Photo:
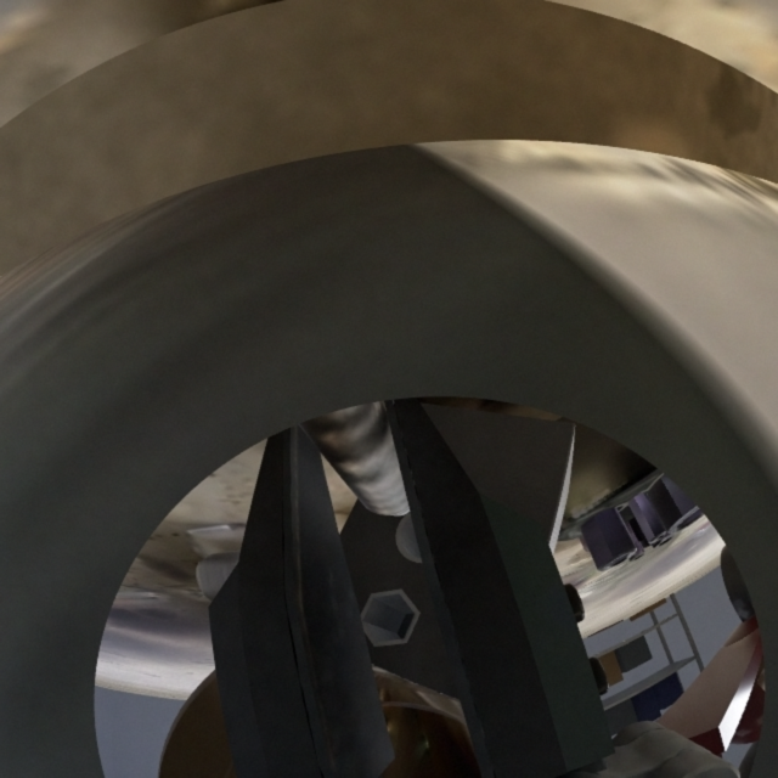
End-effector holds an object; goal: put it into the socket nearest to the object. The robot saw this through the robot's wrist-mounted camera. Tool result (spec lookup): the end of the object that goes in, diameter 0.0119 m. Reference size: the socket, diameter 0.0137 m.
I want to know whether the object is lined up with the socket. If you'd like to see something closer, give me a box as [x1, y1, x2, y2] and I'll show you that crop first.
[260, 410, 500, 650]
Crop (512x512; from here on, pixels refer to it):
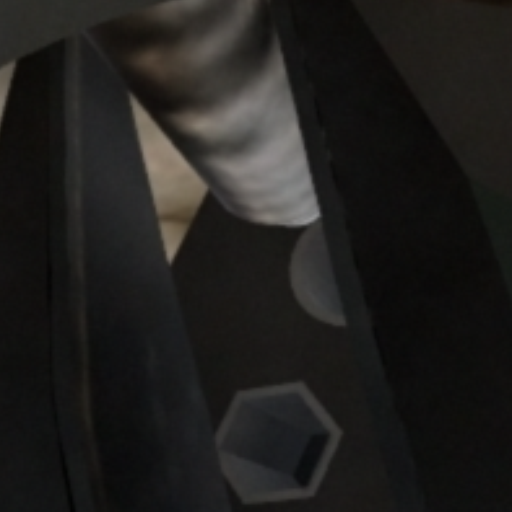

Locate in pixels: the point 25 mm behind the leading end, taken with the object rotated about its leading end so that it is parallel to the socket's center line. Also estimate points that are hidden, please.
(195, 57)

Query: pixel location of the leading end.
(301, 200)

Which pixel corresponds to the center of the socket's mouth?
(353, 263)

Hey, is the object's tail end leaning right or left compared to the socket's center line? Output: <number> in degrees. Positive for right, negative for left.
1

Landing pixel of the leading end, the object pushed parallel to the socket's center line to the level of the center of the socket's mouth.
(362, 281)

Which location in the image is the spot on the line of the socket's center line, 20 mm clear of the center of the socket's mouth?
(304, 196)

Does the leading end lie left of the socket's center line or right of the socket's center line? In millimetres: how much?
right, 1.0 mm

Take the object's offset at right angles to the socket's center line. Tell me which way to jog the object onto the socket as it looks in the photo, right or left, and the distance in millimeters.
Left, 1.0 millimeters

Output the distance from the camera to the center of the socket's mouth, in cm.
10.3 cm

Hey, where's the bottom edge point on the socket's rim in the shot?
(356, 315)

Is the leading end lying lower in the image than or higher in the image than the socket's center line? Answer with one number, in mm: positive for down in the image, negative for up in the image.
2.6

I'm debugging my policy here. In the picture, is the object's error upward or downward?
Downward
